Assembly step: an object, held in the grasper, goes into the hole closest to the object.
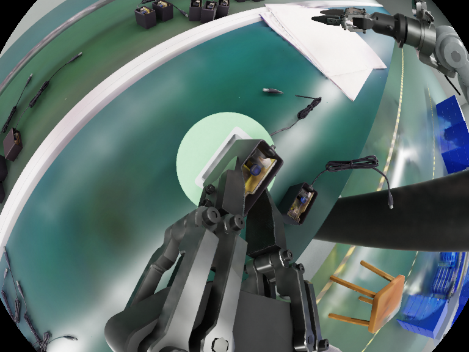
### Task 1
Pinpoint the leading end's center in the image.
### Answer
[230, 170]
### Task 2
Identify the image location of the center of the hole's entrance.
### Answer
[230, 164]
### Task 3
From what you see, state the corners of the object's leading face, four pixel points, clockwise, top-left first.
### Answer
[237, 138], [257, 157], [224, 202], [200, 185]
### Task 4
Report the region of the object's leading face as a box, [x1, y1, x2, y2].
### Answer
[200, 138, 257, 202]
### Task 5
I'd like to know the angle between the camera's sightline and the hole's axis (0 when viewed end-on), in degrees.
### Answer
14°
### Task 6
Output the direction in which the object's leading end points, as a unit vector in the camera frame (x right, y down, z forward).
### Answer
[-0.40, -0.17, 0.90]
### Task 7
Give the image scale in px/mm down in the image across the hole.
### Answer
1.1
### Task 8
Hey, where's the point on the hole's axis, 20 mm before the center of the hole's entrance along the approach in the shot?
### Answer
[235, 166]
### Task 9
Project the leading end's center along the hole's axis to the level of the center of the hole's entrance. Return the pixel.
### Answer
[228, 169]
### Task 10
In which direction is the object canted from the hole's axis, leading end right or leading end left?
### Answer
Left
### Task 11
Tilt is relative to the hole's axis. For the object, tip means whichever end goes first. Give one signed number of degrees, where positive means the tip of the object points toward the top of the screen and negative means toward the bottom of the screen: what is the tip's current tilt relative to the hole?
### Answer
2
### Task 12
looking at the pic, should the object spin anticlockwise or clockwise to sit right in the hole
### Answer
anticlockwise
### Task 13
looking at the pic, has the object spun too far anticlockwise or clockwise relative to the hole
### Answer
clockwise
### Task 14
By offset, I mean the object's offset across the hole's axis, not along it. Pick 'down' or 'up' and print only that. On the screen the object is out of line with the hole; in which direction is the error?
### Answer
down
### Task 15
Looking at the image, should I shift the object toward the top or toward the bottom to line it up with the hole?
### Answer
Shift it toward the top of the image.
